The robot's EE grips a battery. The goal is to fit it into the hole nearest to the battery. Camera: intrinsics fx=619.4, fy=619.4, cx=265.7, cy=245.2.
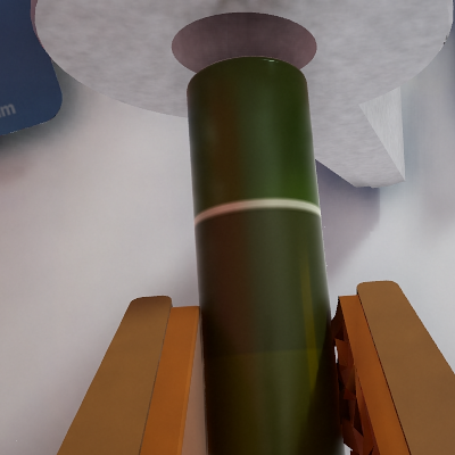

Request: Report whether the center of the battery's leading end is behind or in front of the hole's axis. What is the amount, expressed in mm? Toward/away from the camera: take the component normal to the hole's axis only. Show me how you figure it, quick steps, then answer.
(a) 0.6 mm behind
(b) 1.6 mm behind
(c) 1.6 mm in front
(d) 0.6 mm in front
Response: Leading end at (245, 73), hole at (244, 50)
Gap along the axis ≈ 3.2 mm
Pushed straight in, it lands at (245, 48)
Its miss has a component of 2.5 px toward the viewer
Scale that way ≈ 3.98 px/mm
Offset = 2.5 / 3.98 = 0.6 mm
Answer: d
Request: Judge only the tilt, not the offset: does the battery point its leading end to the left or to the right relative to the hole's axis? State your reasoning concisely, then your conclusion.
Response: Leading end at (245, 73)
30 mm back along its center line: (266, 327)
If it were straight, that would be at (248, 329)
The difference has a component of 17.8 px to the right
At about 9.16 px/mm, that's 17.8 / 9.16 = 1.9 mm
Its back end leans asin(1.9 / 30) = 4° that way, so its leading end points to the left
Answer: Left
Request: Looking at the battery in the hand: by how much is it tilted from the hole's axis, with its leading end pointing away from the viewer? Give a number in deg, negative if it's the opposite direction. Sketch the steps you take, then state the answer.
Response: If it were straight, the battery would be seen about 65° from end-on
It's seen about 62° from end-on
Its back end leans 65 - 62 = 3° toward the viewer, so its leading end points away from the viewer
Answer: +3
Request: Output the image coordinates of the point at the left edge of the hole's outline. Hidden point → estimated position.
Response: (171, 50)
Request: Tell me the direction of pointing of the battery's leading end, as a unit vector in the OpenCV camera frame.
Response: [-0.08, -0.97, 0.22]
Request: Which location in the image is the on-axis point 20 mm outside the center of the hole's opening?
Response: (245, 213)
